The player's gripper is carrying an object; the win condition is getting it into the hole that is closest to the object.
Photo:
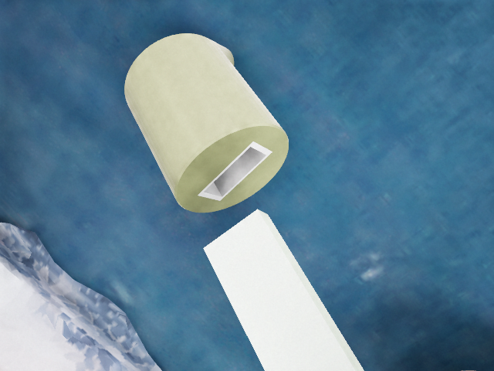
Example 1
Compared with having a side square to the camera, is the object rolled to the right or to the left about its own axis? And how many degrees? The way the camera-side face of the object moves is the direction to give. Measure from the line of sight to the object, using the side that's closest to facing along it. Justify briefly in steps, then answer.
Across its leading end, its midline runs from (210, 249) to (262, 211)
Square to the camera, that would run from (206, 247) to (264, 214)
So it's rolled about 18° to the left
Final answer: 18° left
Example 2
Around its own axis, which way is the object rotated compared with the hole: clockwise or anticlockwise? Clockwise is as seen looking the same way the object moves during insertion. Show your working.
Across its leading end, its midline runs from (210, 249) to (262, 211)
Matched to the hole, that would run from (213, 249) to (260, 211)
So it's rolled about 9° clockwise
Final answer: clockwise
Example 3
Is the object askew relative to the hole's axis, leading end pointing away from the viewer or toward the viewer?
toward
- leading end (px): (236, 231)
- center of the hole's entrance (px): (235, 173)
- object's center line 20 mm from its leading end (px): (271, 295)
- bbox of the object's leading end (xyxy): [203, 209, 267, 250]
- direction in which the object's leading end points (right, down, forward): [-0.48, -0.78, 0.41]
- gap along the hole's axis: 17.0 mm
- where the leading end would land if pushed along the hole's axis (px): (210, 185)
